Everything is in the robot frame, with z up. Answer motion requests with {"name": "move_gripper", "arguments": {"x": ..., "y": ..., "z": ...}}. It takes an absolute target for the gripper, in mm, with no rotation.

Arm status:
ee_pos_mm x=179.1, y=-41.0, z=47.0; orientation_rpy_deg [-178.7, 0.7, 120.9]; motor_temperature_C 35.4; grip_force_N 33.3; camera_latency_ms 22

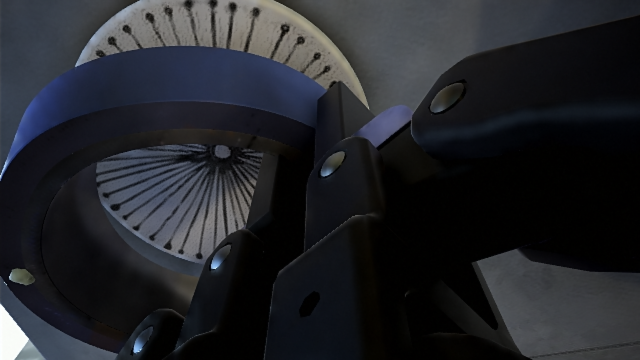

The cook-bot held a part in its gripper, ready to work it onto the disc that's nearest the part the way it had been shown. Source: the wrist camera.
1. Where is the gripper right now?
x=179.1, y=-41.0, z=47.0
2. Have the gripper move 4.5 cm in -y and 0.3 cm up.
{"name": "move_gripper", "arguments": {"x": 179.1, "y": -86.0, "z": 50.0}}
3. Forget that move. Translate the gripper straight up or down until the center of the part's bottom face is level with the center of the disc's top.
{"name": "move_gripper", "arguments": {"x": 179.1, "y": -41.0, "z": 19.0}}
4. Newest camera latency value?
22 ms
